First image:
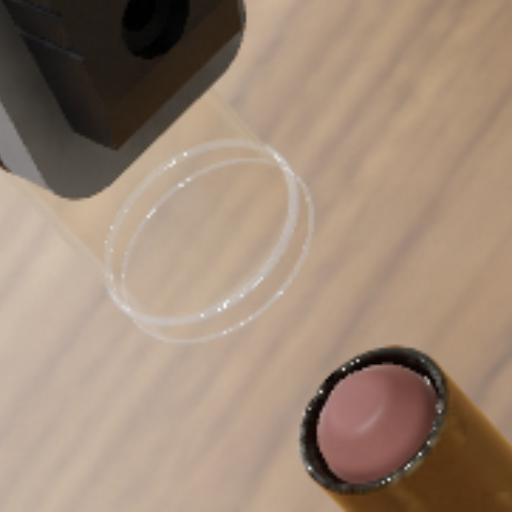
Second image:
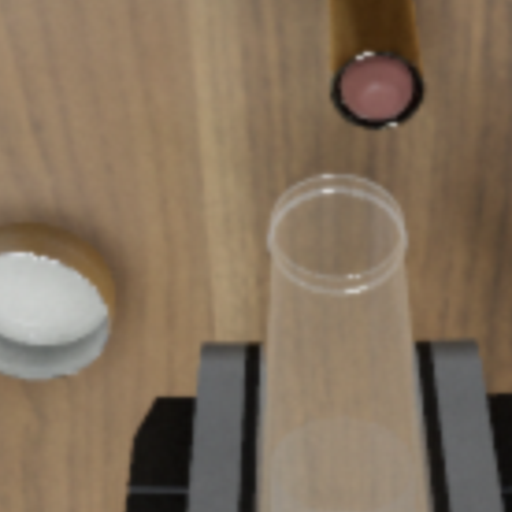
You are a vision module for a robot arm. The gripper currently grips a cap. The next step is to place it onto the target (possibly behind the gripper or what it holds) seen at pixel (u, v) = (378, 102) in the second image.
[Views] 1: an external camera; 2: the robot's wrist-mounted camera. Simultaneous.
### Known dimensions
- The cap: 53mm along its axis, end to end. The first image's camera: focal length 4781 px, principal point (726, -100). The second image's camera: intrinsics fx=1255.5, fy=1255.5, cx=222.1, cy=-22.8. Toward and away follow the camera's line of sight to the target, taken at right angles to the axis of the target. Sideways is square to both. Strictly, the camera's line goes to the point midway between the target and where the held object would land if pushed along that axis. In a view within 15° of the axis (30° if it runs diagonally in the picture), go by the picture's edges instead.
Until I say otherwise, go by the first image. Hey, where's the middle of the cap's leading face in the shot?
(217, 250)
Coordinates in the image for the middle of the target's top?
(355, 400)
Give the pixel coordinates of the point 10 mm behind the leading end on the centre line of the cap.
(158, 185)
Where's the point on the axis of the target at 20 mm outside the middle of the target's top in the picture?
(245, 284)
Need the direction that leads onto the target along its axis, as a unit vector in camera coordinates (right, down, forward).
[0.41, 0.57, 0.71]
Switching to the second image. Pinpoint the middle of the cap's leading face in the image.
(336, 227)
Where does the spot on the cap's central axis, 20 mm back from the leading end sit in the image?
(339, 336)
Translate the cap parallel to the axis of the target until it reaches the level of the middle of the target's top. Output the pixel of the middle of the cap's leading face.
(334, 95)
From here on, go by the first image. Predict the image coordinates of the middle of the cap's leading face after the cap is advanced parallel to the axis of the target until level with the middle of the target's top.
(397, 440)
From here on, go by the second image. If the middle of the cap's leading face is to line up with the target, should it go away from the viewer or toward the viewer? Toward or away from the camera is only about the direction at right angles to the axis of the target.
away
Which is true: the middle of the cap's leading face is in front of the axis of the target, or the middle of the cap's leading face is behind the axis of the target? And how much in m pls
0.0017 m in front
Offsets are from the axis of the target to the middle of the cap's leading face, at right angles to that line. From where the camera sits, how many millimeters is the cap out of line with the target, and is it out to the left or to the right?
6.8 mm, to the left
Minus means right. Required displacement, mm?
-6.8 mm
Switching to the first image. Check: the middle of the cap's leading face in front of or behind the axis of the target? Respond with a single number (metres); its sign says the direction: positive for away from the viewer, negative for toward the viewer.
-0.0070
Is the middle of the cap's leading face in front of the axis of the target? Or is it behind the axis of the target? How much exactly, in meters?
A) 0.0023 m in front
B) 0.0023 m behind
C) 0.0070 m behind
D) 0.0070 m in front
D
